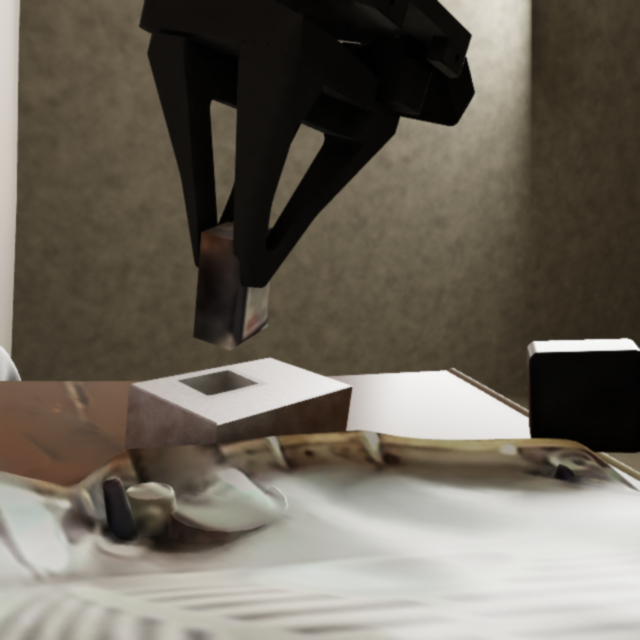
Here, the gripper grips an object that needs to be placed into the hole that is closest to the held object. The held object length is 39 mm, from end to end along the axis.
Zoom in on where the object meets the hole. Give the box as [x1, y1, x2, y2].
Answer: [90, 200, 370, 480]
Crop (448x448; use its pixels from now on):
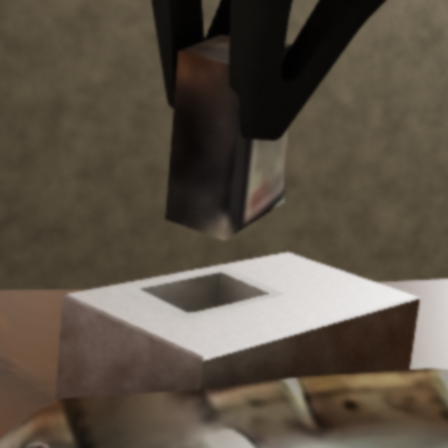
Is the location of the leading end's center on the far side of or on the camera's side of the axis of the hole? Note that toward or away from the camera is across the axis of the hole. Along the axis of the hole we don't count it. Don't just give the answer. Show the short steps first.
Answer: Leading end at [226, 210], hole at [206, 291]
Gap along the axis ≈ 28.9 mm
Pushed straight in, it lands at [214, 325]
Its miss has a component of 33.0 px towards the camera
Scale that way ≈ 1.26 px/mm
Offset = 33.0 / 1.26 = 26.2 mm
So: Camera's side
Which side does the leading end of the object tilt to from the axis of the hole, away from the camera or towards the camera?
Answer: Away
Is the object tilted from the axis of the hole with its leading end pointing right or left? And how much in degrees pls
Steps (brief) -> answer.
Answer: Leading end at [226, 210]
20 mm back along its center line: [228, 131]
If it were straight, that would be at [235, 127]
The difference has a component of 6.7 px left
At about 4.35 px/mm, that's 6.7 / 4.35 = 1.5 mm
Its upper end leans asin(1.5 / 20) = 4° that way, so its leading end points right
So: Right, 4°
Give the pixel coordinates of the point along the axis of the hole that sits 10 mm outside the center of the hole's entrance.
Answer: [210, 255]
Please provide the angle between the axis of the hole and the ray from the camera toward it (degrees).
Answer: 72°
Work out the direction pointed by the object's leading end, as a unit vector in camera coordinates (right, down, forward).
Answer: [-0.07, 0.92, 0.39]
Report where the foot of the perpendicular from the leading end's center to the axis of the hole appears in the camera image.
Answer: [217, 186]
